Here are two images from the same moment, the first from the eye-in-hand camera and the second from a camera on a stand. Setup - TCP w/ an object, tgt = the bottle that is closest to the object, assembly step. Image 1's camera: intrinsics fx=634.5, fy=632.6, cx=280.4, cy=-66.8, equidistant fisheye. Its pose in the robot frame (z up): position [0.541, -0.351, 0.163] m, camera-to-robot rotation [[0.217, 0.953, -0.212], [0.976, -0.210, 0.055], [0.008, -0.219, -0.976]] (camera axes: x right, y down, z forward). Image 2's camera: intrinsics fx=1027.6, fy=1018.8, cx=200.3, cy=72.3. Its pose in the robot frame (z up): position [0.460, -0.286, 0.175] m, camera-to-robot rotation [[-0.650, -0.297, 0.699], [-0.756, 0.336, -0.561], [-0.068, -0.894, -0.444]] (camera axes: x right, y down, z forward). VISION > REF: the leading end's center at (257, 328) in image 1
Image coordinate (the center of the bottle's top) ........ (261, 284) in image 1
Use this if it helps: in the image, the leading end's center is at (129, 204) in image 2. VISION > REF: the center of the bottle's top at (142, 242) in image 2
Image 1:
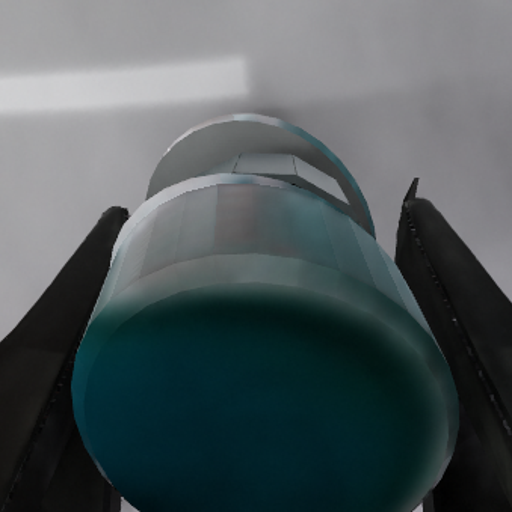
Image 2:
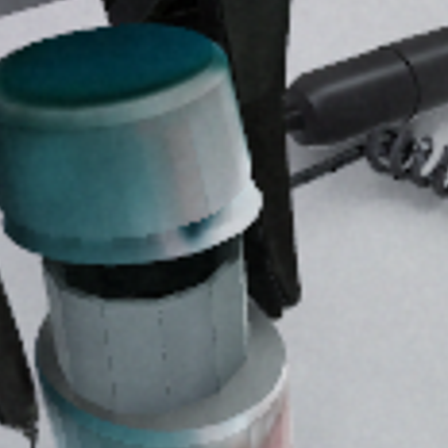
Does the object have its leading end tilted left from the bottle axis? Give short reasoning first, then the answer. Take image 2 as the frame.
Leading end at (129, 204)
20 mm back along its center line: (109, 83)
If it were straight, that would be at (115, 91)
The difference has a component of 5.9 px left
At about 6.81 px/mm, that's 5.9 / 6.81 = 0.9 mm
Its tail end leans asin(0.9 / 20) = 3° that way, so its leading end points right
So: no
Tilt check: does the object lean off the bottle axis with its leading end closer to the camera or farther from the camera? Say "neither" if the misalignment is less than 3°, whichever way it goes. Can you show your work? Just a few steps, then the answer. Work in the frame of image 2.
If it were straight, the object would be seen about 57° from end-on
It's seen about 66° from end-on
Its tail end leans 66 - 57 = 9° farther from the camera, so its leading end points closer to the camera
So: closer
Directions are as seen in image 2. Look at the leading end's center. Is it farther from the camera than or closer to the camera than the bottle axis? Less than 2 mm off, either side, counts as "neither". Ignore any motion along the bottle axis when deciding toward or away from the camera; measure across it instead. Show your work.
Image 2: leading end at (129, 204), bottle at (142, 242)
Image 1: leading end at (257, 328), bottle at (261, 284)
Let g be the gap along the axis, d the offset away from image 2's camera, and s the offset to the right in image 2
s ≈ -1.3 mm
In image 2 it looks 6.0 mm out along the axis: 0.81 g + 0.58 d = 6.0
In image 1 it looks 5.8 mm out along the axis: 0.33 g + 0.9 d - 0.28 s = 5.8
Solving: g = 4.2 mm, d = 4.5 mm
So: farther
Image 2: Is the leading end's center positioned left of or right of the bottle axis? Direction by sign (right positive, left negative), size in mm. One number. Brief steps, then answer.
Leading end at (129, 204), bottle at (142, 242)
Gap along the axis ≈ 4.2 mm
Pushed straight on, it lands at (132, 227)
Its miss has a component of 8.4 px left
Scale that way ≈ 6.49 px/mm
Offset = 8.4 / 6.49 = 1.3 mm
So: -1.3
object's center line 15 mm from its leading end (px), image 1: (251, 400)
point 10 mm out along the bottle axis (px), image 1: (259, 311)
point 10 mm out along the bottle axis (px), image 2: (136, 187)
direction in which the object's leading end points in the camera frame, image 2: [0.13, 0.95, 0.30]
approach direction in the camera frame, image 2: [0.07, 0.89, 0.44]
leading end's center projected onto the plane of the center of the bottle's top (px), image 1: (258, 316)
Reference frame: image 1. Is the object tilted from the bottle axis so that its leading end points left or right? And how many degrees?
0°
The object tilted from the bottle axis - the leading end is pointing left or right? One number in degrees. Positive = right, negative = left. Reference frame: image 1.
0
